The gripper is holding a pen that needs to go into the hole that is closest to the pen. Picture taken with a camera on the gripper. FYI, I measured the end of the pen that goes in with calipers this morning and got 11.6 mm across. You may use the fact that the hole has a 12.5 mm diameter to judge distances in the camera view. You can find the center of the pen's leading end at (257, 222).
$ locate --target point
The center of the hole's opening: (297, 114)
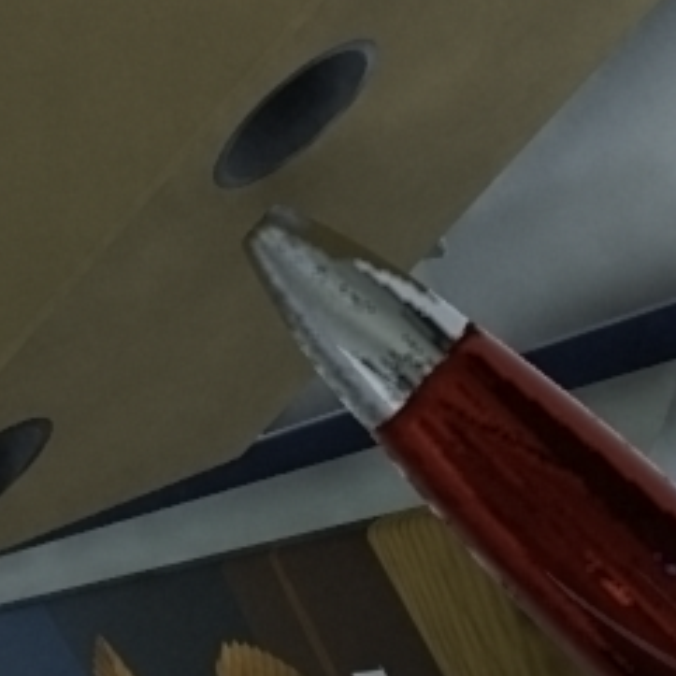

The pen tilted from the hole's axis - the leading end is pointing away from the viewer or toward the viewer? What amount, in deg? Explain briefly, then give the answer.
If it were straight, the pen would be seen about 73° from end-on
It's seen about 89° from end-on
Its tail end leans 89 - 73 = 16° away from the viewer, so its leading end points toward the viewer
Answer: toward, 16°

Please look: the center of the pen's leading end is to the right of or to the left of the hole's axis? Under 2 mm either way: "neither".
left

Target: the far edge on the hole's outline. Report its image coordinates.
(314, 136)

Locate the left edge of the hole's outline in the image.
(228, 175)

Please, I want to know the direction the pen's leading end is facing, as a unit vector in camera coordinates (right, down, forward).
[-0.73, -0.68, 0.05]

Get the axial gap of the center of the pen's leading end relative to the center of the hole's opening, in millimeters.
3.7 mm

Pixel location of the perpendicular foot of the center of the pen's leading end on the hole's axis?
(331, 153)

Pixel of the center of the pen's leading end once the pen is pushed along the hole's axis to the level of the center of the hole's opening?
(224, 183)
